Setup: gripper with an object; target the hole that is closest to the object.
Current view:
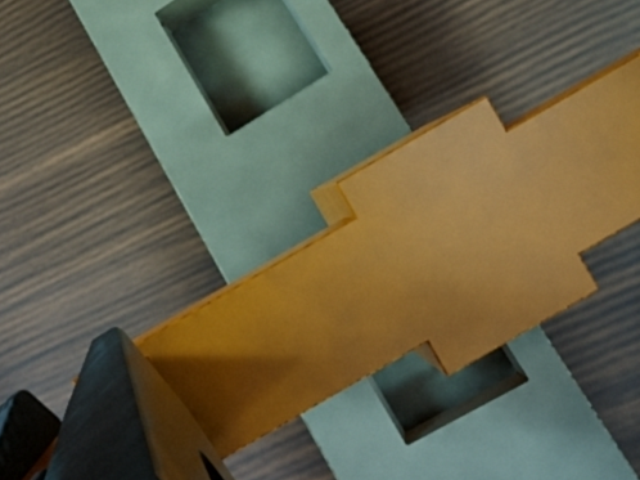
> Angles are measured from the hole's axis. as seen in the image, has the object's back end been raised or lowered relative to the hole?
it's been lowered.

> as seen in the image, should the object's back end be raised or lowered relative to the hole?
it should be raised.

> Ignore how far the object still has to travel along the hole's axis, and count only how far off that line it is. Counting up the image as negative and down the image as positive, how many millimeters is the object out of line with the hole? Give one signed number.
-18 mm

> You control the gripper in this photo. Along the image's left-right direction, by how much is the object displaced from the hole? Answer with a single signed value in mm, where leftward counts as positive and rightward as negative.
+2 mm

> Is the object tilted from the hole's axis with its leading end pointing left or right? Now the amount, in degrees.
left, 12°

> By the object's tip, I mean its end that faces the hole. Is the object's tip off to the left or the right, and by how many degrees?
The left, 12°

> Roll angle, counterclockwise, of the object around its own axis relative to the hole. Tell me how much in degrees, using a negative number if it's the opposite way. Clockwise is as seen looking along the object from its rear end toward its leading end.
-1

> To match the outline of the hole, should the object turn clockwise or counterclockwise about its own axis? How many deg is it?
counterclockwise, 1°

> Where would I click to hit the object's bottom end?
[407, 231]

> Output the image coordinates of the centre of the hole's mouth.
[420, 336]

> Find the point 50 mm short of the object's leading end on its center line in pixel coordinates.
[533, 240]

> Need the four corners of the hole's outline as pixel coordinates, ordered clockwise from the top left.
[318, 295], [434, 229], [530, 380], [406, 446]

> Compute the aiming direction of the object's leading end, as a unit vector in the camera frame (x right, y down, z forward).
[0.01, 0.01, 1.00]

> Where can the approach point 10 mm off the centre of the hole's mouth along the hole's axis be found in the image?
[423, 341]

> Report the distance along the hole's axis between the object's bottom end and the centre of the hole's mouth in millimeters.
Unclear when looking along the axis: about 0 to 7 mm. A look from the side would settle it.

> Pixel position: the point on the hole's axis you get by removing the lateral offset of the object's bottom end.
[422, 338]

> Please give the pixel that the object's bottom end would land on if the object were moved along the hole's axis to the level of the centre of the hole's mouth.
[406, 233]

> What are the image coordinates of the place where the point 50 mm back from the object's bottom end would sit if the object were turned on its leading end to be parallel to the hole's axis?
[422, 195]
